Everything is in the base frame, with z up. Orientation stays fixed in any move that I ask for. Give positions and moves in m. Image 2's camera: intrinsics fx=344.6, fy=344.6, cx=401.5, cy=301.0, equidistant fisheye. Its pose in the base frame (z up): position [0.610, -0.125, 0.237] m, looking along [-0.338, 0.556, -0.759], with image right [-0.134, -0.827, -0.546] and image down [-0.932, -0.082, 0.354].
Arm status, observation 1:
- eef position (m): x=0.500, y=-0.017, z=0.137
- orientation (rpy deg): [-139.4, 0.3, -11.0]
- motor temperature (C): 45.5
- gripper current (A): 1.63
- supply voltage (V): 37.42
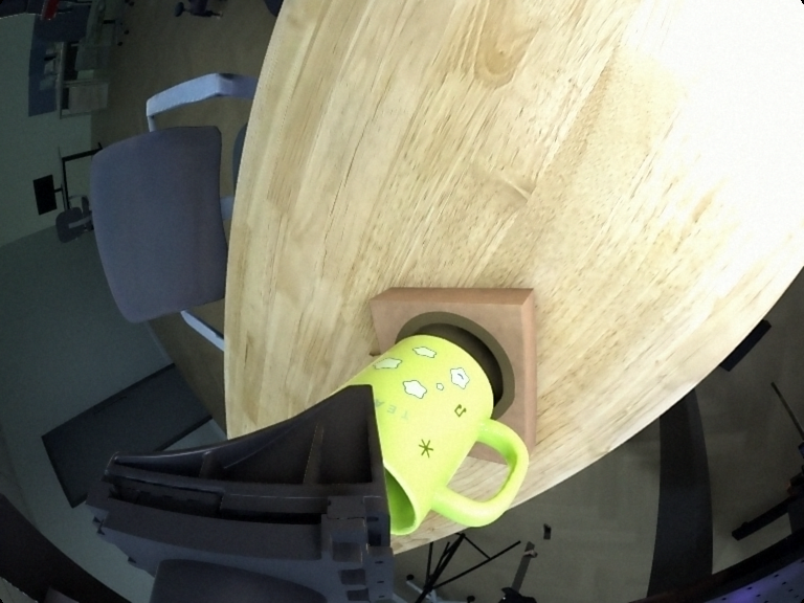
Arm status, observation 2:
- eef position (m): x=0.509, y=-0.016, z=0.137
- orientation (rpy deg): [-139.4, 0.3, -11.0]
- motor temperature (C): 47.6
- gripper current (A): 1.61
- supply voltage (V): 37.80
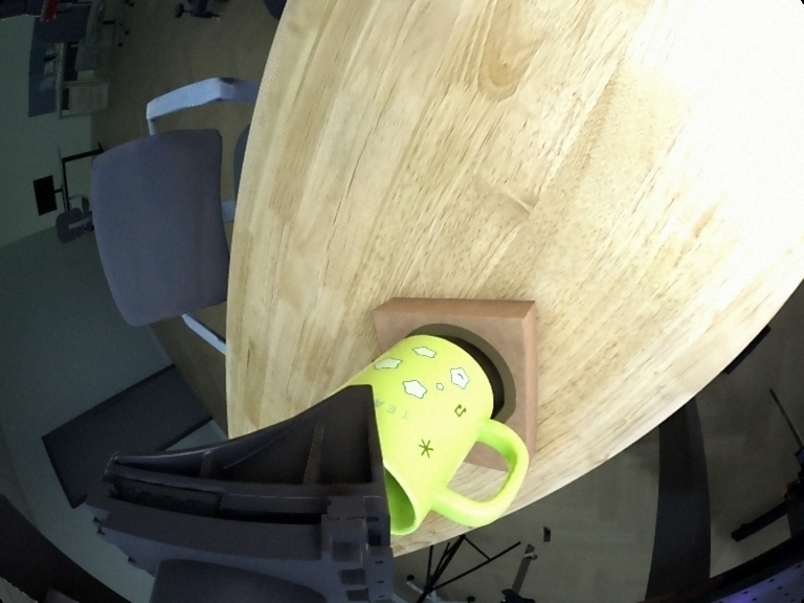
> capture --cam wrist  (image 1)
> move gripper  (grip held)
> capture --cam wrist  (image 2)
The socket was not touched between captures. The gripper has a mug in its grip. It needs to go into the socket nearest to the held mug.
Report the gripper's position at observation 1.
x=0.500, y=-0.017, z=0.137
